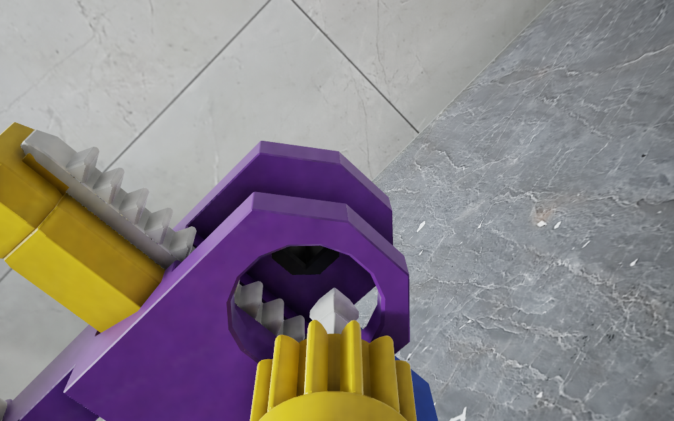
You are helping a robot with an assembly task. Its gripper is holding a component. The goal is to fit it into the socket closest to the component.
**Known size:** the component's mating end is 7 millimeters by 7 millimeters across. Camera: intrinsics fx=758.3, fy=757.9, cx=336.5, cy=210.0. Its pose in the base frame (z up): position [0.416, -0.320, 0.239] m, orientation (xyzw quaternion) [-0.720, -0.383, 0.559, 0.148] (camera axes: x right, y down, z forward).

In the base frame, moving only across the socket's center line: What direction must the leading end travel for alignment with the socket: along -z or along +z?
+z
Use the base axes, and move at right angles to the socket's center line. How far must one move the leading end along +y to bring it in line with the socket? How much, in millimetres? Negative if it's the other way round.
-2.6
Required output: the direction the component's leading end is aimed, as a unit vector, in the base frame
[-0.99, 0.16, 0.04]
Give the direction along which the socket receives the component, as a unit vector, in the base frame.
[-1.00, 0.05, 0.01]
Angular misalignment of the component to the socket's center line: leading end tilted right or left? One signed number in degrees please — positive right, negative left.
3
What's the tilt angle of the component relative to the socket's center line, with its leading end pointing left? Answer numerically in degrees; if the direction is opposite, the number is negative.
-3
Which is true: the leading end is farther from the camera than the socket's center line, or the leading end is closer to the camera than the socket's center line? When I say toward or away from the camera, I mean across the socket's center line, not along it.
Farther
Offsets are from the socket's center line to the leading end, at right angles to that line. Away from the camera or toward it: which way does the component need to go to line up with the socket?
toward
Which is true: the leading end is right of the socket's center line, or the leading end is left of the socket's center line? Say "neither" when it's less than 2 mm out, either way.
Right
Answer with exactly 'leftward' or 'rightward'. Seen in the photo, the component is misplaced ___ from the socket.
rightward
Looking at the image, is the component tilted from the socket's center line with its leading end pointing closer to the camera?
Yes
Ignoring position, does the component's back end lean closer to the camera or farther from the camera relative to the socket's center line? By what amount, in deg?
5° farther
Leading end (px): [334, 299]
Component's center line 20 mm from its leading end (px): [333, 368]
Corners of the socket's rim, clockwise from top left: [280, 244], [305, 223], [329, 244], [305, 265]
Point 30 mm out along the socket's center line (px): [307, 320]
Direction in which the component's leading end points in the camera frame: [0.00, -0.51, 0.86]
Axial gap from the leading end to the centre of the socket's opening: 19.6 mm
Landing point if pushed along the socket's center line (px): [330, 252]
